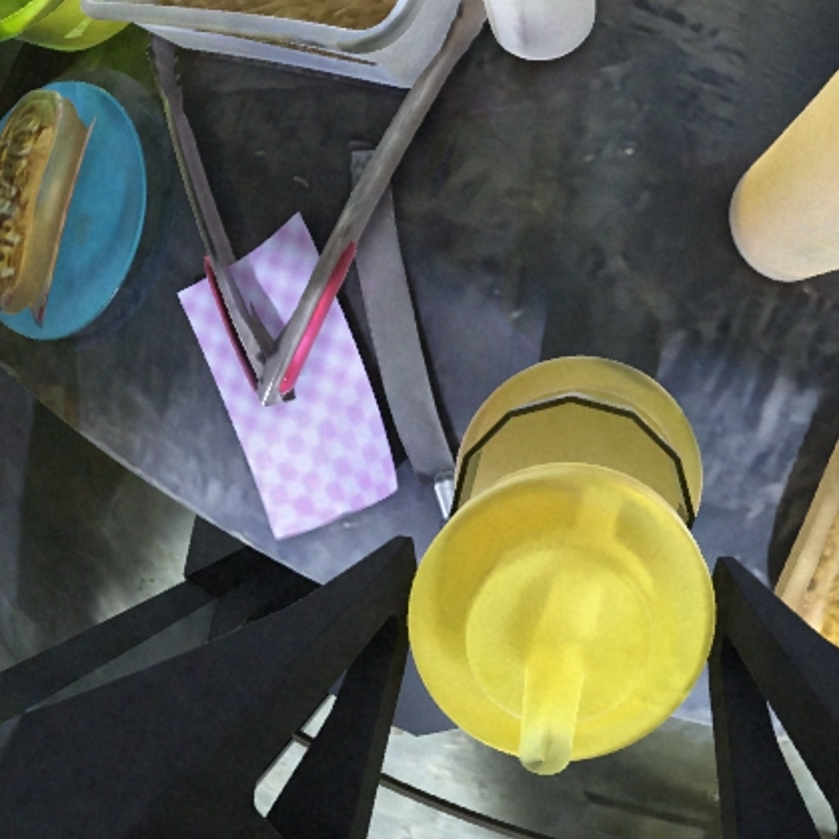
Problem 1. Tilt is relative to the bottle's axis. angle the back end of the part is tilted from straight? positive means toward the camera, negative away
+4°
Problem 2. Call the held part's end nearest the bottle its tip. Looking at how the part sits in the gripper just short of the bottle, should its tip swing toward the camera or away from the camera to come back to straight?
Its tip should swing 4° toward the camera.
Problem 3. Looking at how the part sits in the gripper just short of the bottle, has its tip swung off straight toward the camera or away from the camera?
Its tip has swung 4° away from the camera.
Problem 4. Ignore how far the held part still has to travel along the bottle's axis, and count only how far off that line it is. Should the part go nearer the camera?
Yes
